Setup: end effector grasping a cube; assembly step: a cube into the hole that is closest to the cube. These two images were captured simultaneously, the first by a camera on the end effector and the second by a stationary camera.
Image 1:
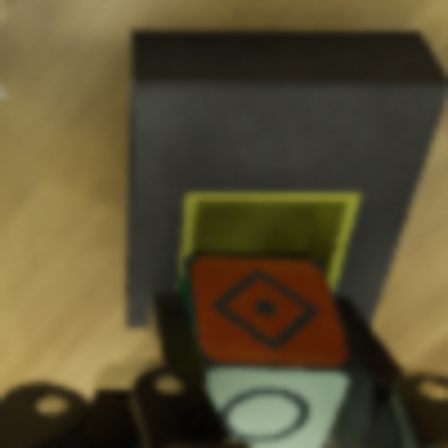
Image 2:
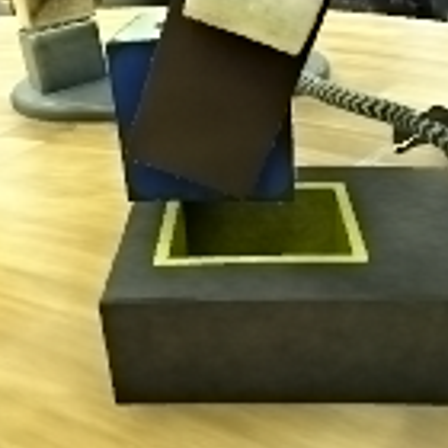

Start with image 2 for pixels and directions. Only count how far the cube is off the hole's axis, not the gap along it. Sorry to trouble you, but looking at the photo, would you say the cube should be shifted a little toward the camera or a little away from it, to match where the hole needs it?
toward

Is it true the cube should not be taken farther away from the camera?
Yes

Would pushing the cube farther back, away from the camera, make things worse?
Yes

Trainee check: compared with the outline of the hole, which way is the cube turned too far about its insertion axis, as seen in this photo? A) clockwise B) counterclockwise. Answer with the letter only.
A

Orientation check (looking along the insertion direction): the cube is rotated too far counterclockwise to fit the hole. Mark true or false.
False

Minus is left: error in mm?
-7 mm

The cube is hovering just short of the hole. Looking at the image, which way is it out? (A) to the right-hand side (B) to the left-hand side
B
